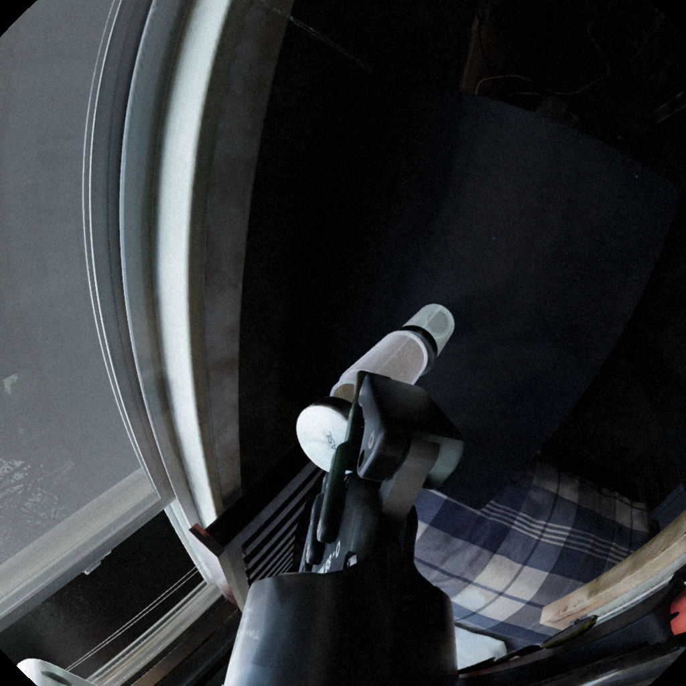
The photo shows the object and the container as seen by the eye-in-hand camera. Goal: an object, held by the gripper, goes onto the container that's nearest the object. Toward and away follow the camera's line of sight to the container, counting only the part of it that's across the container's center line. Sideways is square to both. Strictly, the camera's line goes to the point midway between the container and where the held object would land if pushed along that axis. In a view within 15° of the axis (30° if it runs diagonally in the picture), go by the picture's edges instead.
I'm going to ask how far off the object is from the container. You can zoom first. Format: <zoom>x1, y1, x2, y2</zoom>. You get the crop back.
<zoom>280, 350, 440, 510</zoom>
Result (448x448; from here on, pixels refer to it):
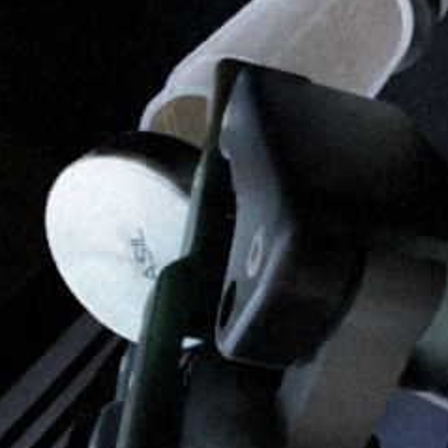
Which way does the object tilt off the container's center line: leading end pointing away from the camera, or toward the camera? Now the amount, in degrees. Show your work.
If it were straight, the object would be seen about 50° from end-on
It's seen about 45° from end-on
Its back end leans 50 - 45 = 5° toward the camera, so its leading end points away from the camera
Answer: away, 5°
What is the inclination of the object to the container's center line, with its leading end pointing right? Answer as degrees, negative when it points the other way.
4
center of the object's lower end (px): (169, 227)
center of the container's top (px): (211, 161)
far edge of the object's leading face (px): (120, 278)
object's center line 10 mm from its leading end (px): (143, 251)
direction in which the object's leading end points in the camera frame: [0.52, -0.26, 0.82]
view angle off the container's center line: 45°
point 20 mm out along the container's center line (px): (165, 211)
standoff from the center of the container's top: 24.0 mm
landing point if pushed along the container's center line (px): (224, 166)
